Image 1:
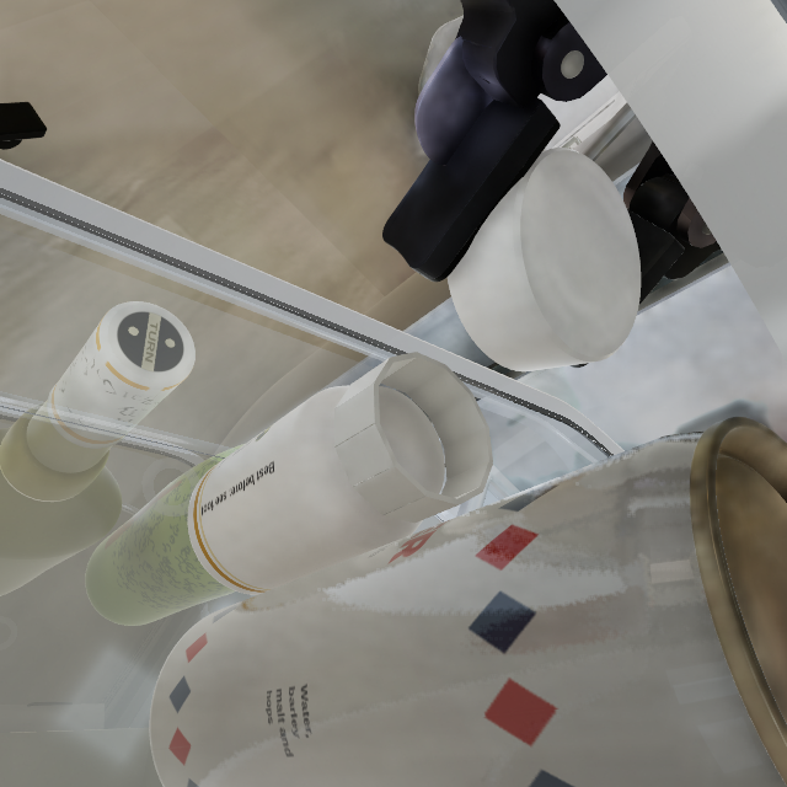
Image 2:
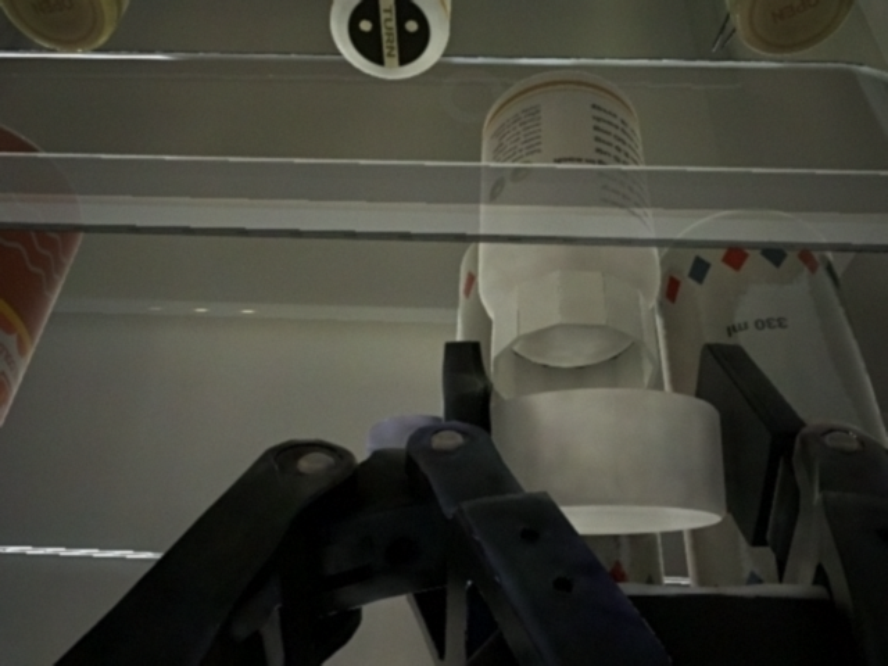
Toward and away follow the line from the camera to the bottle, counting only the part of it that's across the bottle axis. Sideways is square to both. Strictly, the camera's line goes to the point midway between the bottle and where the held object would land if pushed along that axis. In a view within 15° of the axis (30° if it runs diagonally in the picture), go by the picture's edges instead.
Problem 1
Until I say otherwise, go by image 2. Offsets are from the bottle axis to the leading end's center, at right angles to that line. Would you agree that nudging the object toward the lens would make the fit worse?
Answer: Yes
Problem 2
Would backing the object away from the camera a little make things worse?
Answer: No
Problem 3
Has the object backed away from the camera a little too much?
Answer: No
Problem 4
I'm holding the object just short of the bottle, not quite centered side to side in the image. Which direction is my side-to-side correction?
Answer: Leftward.
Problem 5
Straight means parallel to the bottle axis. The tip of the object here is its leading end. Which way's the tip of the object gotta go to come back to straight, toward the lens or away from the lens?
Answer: Away
